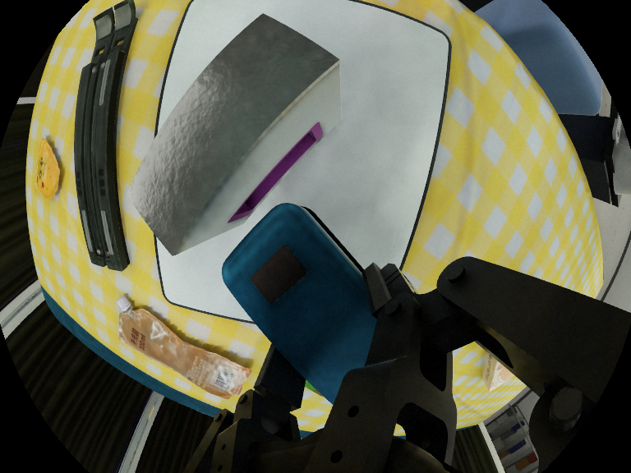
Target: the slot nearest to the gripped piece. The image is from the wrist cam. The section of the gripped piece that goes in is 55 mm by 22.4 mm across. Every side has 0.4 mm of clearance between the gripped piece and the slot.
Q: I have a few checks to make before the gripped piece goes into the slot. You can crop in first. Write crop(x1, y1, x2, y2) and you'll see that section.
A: crop(120, 80, 440, 400)
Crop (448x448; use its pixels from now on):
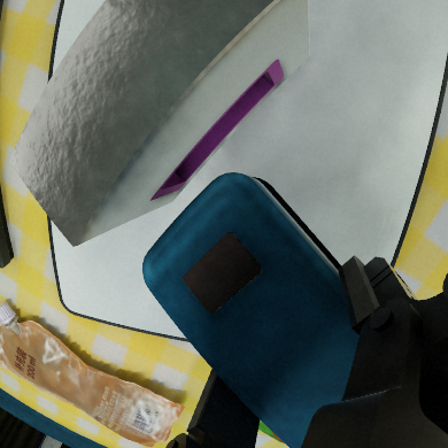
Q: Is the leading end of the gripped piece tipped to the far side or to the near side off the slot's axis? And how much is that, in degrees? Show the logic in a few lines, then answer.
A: If it were straight, the gripped piece would be seen about 84° from end-on
It's seen about 72° from end-on
Its rear end leans 84 - 72 = 12° to the near side, so its leading end points to the far side
So: far side, 12°
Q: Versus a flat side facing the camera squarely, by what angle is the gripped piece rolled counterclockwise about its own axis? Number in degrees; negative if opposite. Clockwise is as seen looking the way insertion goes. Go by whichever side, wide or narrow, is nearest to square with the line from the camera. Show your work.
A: Across its leading end, its midline runs from (157, 253) to (232, 173)
Square to the camera, that would run from (145, 253) to (238, 179)
So it's rolled about 25° counterclockwise
So: 25
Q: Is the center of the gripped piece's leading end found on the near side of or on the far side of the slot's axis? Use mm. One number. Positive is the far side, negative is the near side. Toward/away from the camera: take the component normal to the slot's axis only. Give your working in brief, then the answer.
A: Leading end at (191, 215), slot at (219, 132)
Gap along the axis ≈ 14.8 mm
Pushed straight in, it lands at (163, 187)
Its miss has a component of 1.1 px to the near side
Scale that way ≈ 0.64 px/mm
Offset = 1.1 / 0.64 = 1.7 mm
So: -1.7
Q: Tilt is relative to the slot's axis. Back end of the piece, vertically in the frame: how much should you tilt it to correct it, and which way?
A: 5°, up
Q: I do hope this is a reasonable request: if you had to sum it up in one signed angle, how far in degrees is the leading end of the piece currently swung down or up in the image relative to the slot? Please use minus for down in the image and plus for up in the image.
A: +5°
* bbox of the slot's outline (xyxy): [159, 70, 275, 190]
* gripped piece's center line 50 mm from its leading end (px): (282, 325)
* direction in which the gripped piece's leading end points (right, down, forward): [-0.65, -0.75, 0.14]
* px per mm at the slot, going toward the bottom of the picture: 2.7
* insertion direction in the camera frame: [-0.71, -0.70, -0.08]
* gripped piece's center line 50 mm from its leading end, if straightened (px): (290, 310)
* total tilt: 13°
